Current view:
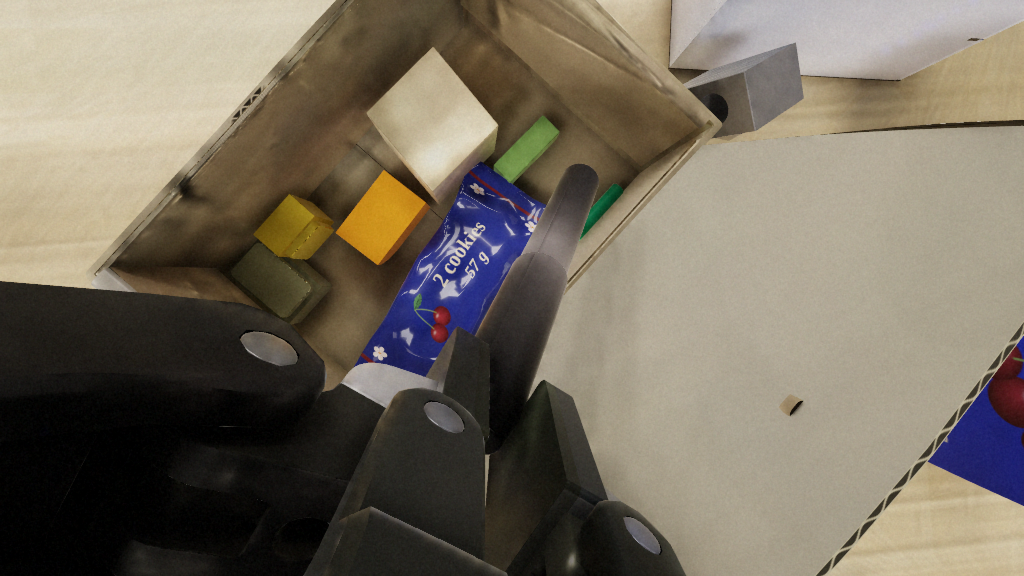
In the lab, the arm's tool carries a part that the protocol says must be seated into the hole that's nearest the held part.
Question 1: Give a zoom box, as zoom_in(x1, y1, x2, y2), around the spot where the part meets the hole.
zoom_in(390, 0, 870, 480)
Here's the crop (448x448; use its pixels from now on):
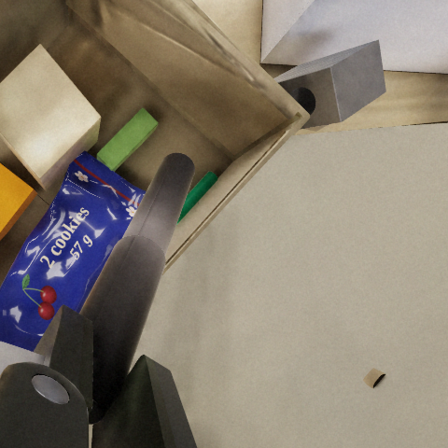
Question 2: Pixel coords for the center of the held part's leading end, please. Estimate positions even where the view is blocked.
(177, 168)
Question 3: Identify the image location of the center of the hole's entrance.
(301, 102)
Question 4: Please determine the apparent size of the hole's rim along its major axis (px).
31
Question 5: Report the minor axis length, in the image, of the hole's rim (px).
28
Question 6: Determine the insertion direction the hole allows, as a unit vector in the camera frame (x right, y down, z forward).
[0.76, -0.51, 0.41]
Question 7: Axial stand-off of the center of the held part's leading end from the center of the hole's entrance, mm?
100.2 mm
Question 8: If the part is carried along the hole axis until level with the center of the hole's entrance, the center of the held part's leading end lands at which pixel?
(311, 89)
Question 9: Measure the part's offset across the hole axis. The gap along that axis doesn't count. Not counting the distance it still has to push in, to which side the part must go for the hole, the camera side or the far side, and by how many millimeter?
To the far side, 8.3 mm.
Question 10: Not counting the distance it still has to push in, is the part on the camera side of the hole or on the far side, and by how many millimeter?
On the camera side, 8.3 mm.
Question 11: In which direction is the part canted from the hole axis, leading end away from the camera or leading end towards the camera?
Away
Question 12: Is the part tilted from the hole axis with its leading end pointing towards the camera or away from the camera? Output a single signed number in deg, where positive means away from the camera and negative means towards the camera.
29
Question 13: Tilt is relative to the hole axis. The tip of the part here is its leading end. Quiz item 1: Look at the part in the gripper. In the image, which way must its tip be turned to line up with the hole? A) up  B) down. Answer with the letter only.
B
